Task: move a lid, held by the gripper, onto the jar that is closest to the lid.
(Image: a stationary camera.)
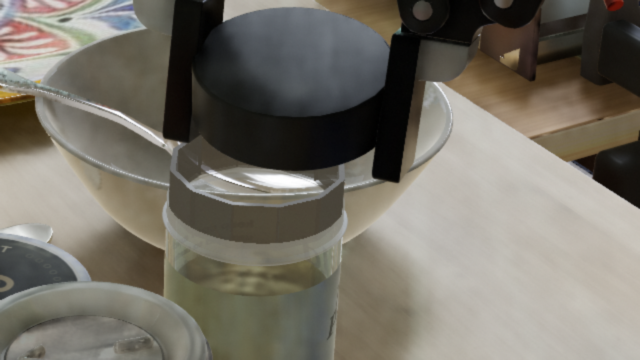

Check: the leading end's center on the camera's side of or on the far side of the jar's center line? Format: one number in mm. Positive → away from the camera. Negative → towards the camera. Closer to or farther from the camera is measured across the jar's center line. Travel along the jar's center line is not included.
+4.4
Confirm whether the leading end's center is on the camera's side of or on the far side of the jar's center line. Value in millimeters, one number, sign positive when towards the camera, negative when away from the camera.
-4.4
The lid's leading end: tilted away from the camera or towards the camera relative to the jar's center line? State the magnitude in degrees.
Away, 9°
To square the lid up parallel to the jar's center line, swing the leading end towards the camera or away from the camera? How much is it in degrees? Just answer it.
Towards, 9°
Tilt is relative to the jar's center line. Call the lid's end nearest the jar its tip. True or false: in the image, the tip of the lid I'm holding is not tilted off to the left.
True
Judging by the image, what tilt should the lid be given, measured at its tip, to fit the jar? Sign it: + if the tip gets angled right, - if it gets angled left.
-2°
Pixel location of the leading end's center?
(293, 110)
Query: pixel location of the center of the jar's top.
(258, 163)
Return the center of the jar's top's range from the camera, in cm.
42.6 cm
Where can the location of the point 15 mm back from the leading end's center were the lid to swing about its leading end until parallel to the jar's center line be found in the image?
(296, 56)
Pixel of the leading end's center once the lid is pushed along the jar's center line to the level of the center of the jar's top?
(290, 157)
